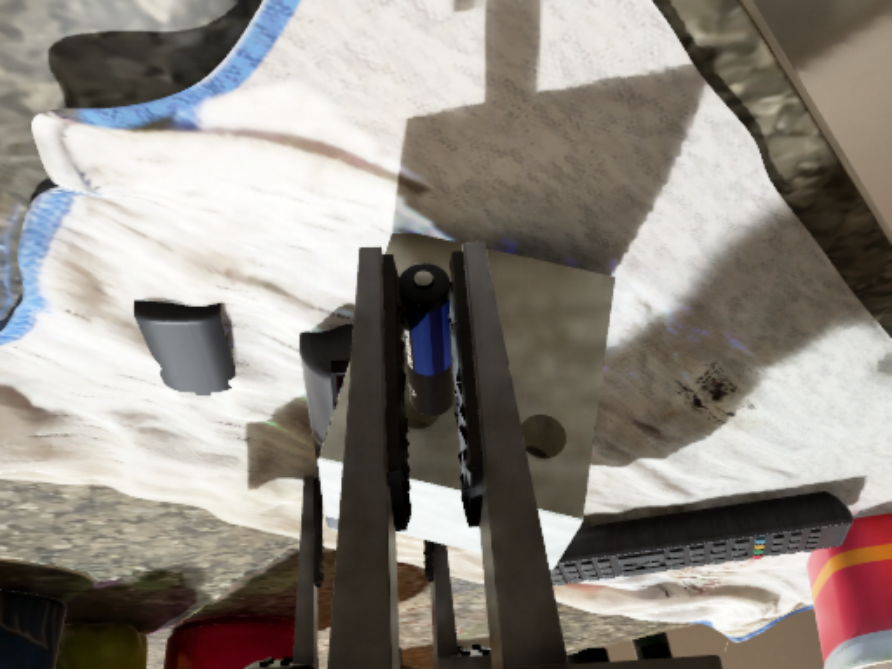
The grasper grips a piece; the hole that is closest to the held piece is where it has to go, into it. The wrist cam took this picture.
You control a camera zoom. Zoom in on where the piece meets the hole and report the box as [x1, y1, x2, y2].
[390, 300, 570, 480]
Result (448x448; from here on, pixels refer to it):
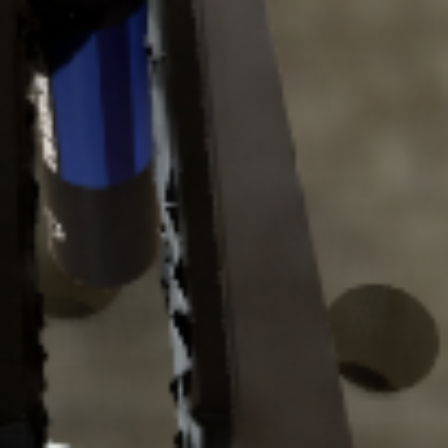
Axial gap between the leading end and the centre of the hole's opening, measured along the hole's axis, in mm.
6.9 mm
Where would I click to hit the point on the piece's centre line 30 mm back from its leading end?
(91, 56)
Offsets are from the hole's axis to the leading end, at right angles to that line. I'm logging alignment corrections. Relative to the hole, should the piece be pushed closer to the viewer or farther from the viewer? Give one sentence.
It should be pushed farther from the viewer.
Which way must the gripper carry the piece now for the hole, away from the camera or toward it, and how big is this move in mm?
Away from the camera, 1.0 mm.
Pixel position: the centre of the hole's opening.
(66, 266)
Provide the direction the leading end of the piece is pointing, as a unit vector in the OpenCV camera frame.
[0.03, 0.58, 0.81]
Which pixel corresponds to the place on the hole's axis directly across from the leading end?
(70, 232)
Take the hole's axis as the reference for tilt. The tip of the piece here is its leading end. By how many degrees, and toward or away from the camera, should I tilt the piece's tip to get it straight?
3 degrees, away from the camera.
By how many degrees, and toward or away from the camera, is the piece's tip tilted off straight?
3 degrees, toward the camera.
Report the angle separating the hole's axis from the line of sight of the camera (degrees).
27°
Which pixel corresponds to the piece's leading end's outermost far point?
(111, 199)
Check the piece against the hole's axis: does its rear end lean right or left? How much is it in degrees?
Left, 6°
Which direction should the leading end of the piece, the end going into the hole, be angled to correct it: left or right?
left
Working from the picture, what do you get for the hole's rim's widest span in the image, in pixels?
119 px
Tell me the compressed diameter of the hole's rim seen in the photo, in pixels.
105 px
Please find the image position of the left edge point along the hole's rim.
(7, 259)
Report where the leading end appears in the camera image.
(106, 246)
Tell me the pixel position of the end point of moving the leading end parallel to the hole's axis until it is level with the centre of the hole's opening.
(101, 279)
